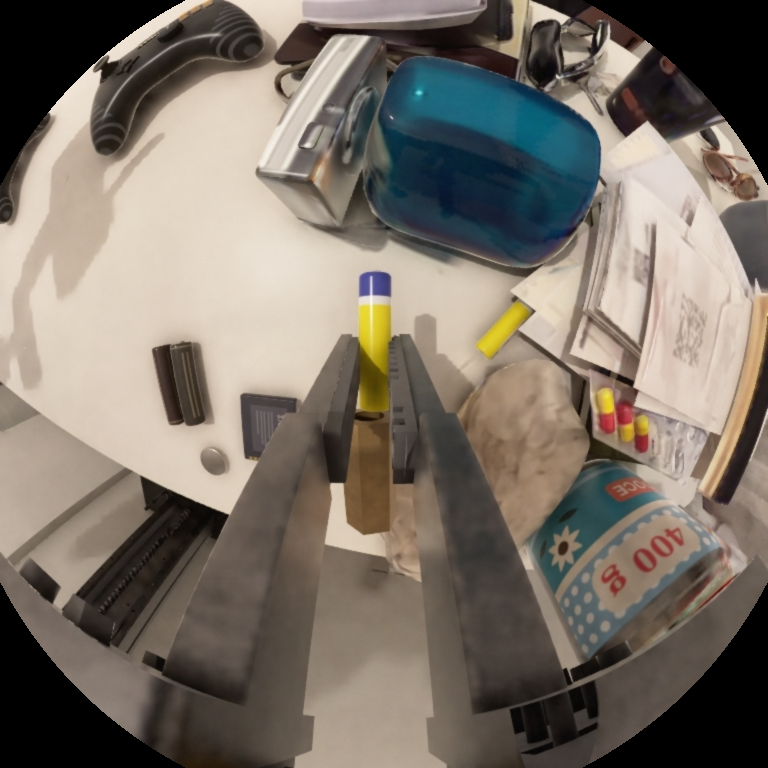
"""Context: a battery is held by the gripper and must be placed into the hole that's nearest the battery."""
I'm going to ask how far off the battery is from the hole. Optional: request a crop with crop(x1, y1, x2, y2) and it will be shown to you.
crop(280, 280, 470, 470)
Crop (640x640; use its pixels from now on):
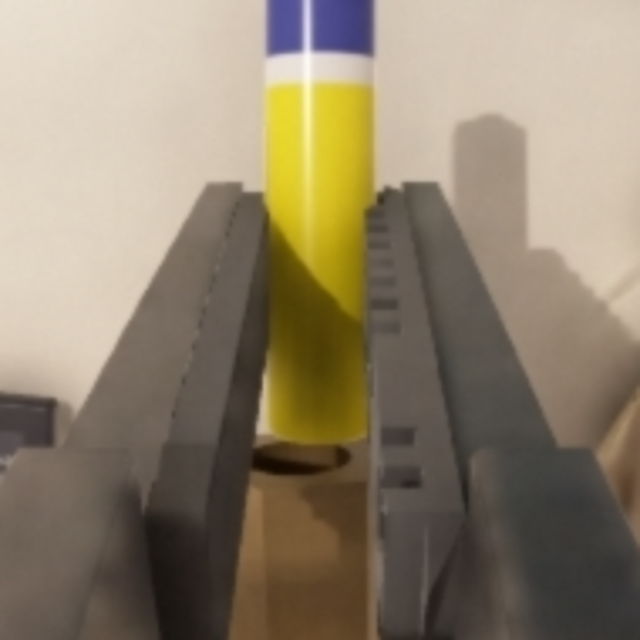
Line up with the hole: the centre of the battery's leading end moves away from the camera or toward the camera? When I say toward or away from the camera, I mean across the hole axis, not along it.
away
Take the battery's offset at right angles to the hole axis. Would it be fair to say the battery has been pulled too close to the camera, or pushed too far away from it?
pulled
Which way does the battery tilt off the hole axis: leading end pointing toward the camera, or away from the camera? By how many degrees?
toward, 4 degrees
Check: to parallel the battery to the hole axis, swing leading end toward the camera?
no
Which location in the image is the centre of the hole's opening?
[297, 457]
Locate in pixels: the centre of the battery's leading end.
[320, 435]
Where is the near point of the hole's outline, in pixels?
[296, 475]
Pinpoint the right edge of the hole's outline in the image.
[352, 455]
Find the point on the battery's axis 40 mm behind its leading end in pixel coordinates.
[320, 11]
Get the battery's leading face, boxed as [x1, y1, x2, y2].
[266, 423, 374, 448]
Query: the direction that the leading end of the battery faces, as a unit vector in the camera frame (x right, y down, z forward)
[0.00, 0.99, 0.15]
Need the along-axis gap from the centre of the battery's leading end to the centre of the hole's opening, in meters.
0.0034 m
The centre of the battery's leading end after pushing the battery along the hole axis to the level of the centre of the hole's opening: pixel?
[321, 468]
